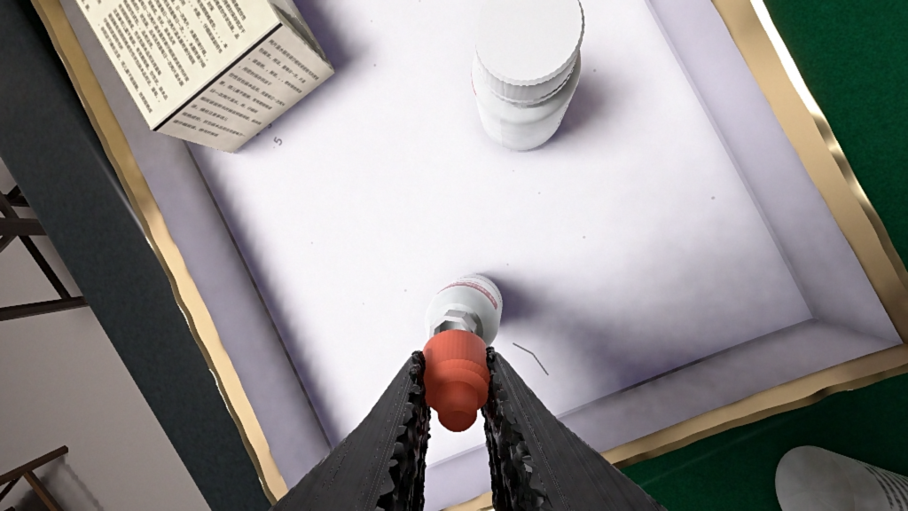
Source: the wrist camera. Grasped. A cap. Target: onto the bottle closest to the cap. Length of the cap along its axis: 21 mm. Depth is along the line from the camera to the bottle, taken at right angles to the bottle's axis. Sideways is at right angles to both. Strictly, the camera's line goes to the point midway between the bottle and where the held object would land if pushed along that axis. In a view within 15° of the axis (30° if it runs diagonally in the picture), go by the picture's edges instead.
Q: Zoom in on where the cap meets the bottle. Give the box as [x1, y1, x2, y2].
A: [400, 250, 580, 430]
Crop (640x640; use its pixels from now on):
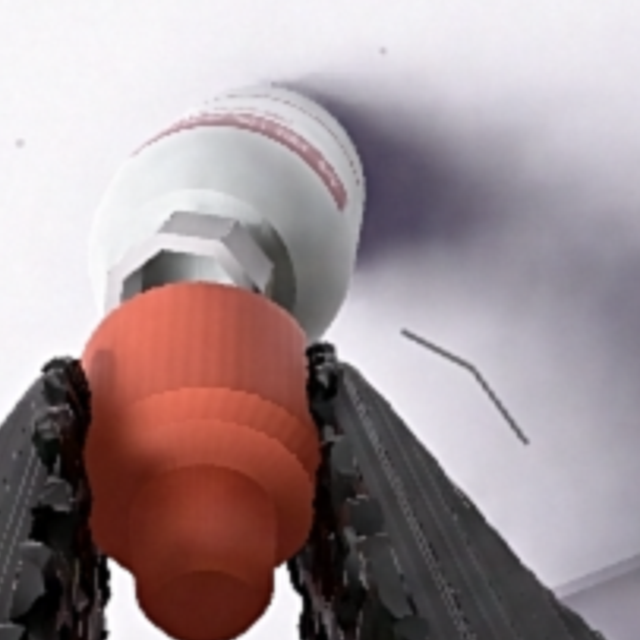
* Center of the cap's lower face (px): (197, 381)
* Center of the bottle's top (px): (181, 315)
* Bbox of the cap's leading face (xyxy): [74, 279, 319, 475]
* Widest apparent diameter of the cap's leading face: 245 px
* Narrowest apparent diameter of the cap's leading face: 195 px
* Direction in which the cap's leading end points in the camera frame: [-0.02, -0.40, 0.92]
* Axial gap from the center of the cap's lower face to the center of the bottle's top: 8.8 mm
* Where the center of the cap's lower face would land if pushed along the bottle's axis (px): (213, 344)
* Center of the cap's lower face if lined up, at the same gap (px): (162, 348)
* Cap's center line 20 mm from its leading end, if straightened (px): (146, 496)
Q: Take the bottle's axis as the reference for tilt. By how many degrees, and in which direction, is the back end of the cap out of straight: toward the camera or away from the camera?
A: 14°, away from the camera
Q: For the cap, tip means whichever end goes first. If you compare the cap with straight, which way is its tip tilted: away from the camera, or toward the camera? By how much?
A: Toward the camera, 14 degrees
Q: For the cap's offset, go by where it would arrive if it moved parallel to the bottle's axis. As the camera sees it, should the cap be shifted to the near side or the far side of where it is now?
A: the near side
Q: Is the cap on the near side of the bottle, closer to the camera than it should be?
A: No
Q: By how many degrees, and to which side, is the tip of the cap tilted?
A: 17° to the left
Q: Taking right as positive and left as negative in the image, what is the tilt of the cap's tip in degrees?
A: -17°
